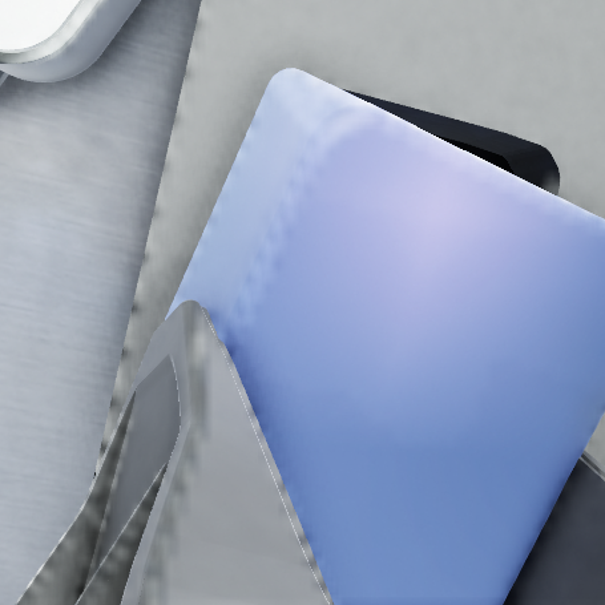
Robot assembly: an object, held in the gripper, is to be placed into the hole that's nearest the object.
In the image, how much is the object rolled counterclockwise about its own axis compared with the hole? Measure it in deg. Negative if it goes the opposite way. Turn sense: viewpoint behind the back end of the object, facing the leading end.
-9
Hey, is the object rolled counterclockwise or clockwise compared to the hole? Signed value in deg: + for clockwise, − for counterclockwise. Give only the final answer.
9
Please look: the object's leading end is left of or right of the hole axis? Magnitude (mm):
11 mm left
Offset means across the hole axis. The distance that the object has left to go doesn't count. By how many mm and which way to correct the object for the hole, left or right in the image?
11 mm right
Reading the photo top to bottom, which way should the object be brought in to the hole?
Toward the top
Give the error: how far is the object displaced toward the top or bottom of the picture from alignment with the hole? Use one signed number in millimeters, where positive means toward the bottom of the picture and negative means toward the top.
+3 mm
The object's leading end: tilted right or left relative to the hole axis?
Left
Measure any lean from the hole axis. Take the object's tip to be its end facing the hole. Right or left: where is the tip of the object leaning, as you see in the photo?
left
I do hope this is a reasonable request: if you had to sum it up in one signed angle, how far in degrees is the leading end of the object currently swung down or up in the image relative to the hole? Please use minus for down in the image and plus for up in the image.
+14°
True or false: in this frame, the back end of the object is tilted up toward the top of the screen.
False
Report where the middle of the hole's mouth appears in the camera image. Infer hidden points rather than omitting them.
[378, 308]
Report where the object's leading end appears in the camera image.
[332, 331]
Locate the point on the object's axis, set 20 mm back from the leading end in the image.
[376, 376]
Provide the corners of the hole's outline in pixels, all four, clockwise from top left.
[267, 66], [568, 150], [480, 530], [174, 478]
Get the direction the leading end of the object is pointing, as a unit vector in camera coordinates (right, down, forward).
[-0.34, -0.29, 0.89]
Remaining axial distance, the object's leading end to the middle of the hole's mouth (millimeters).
12 mm
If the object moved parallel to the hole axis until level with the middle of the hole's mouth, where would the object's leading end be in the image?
[320, 324]
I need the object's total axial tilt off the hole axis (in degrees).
16
